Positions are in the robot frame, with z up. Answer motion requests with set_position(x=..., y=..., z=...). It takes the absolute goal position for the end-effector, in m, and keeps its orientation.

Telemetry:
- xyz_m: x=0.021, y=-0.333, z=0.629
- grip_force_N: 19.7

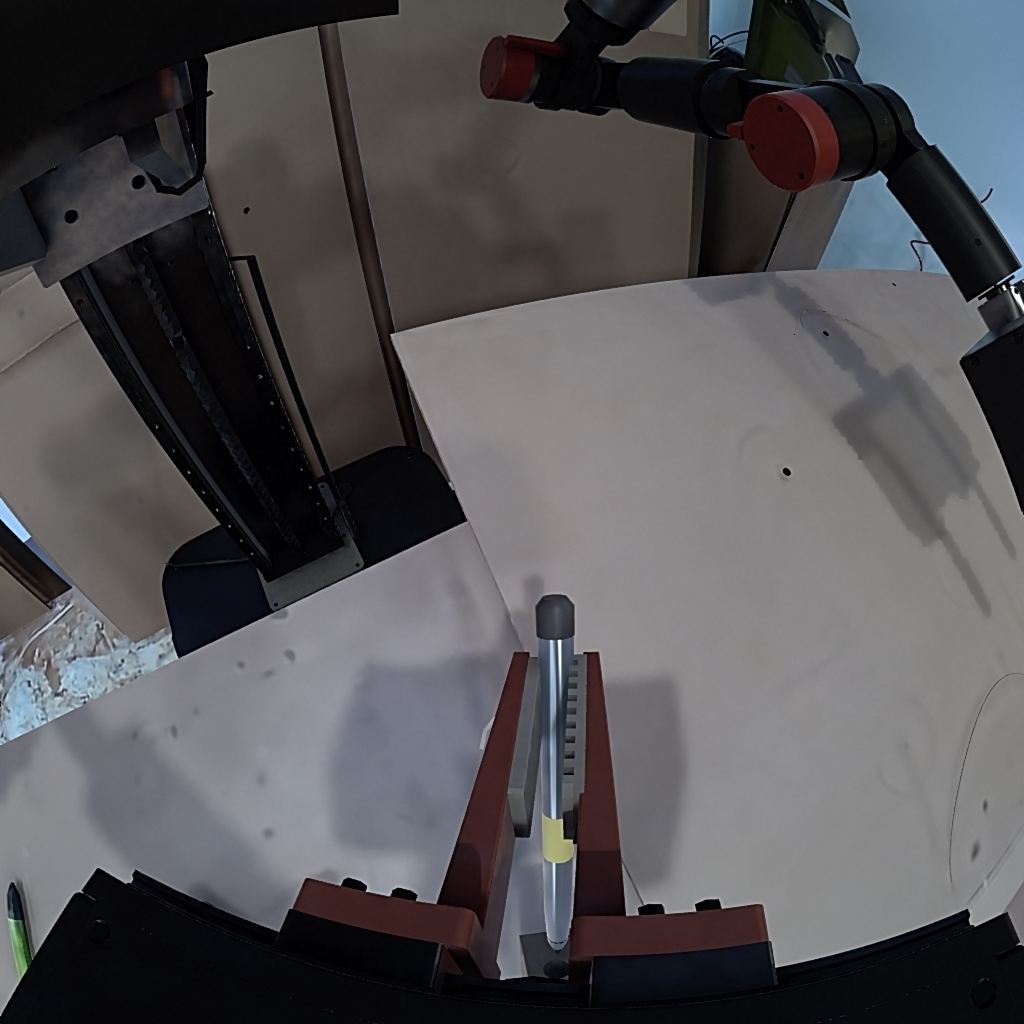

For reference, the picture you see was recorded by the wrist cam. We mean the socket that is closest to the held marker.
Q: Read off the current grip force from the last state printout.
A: 19.7 N
